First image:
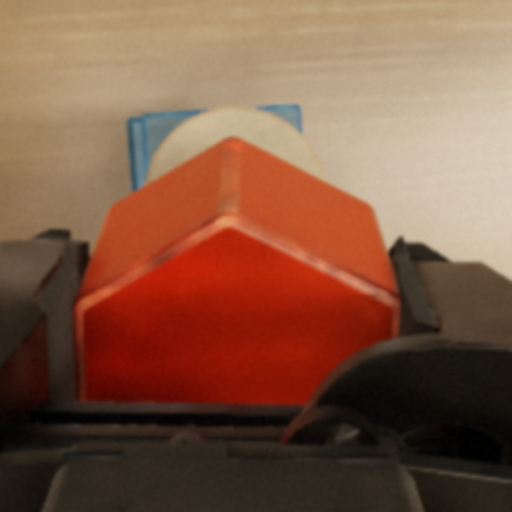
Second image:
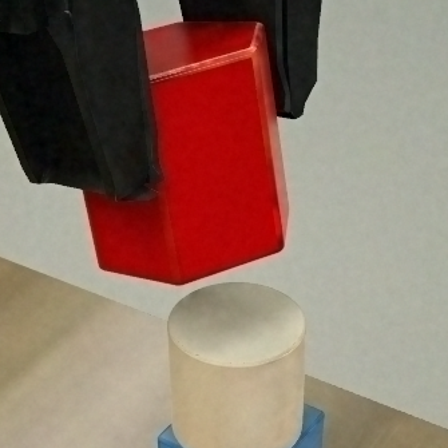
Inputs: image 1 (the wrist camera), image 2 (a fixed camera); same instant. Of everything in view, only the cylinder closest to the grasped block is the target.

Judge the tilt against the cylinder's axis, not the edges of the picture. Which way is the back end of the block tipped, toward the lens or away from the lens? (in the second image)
Away from the lens
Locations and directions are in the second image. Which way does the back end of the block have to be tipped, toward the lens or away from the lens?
Toward the lens
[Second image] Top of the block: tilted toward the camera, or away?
Away
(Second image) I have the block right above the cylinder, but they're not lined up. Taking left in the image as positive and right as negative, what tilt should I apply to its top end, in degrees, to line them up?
-8°
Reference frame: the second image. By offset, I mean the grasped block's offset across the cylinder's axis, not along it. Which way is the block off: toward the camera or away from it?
Away from the camera, 6 mm.
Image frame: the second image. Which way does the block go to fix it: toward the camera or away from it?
Toward the camera, 6 mm.
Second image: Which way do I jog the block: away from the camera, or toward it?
toward
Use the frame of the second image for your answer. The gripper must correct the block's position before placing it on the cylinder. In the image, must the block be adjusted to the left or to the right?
To the right
